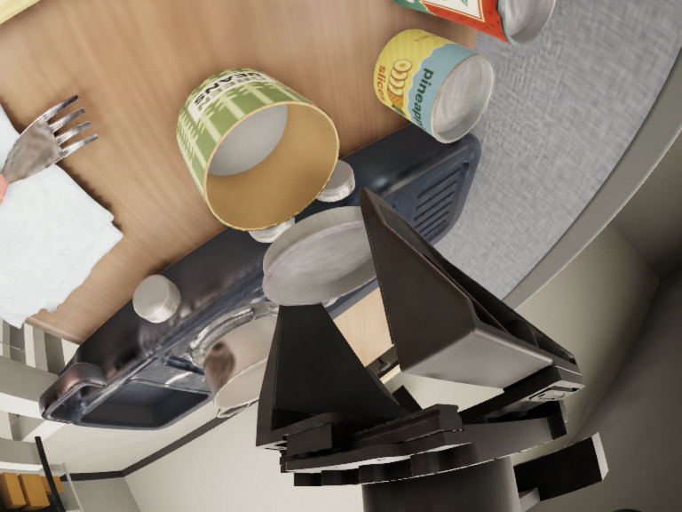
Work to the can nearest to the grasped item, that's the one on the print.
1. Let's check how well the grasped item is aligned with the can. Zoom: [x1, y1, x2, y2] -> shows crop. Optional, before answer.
[140, 70, 460, 390]
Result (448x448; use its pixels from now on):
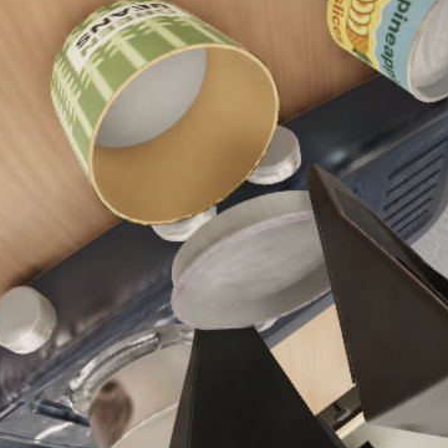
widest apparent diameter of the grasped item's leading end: 183 px
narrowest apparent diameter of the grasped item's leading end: 93 px
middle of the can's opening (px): [191, 142]
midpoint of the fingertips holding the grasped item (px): [266, 238]
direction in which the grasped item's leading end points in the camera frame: [-0.36, -0.81, 0.46]
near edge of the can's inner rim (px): [137, 74]
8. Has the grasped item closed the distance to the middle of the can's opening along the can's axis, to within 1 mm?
no
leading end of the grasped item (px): [260, 253]
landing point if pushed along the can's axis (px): [219, 202]
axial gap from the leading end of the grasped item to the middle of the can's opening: 26.1 mm
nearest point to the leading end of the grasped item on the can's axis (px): [237, 196]
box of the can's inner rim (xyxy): [92, 47, 274, 221]
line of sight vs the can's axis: 44 degrees
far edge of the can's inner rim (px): [230, 191]
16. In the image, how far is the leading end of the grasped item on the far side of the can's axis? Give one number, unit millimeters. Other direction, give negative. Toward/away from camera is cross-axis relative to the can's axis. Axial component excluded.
31.5
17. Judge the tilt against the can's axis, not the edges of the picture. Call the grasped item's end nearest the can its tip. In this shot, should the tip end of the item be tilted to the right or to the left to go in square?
It should be tilted to the left.
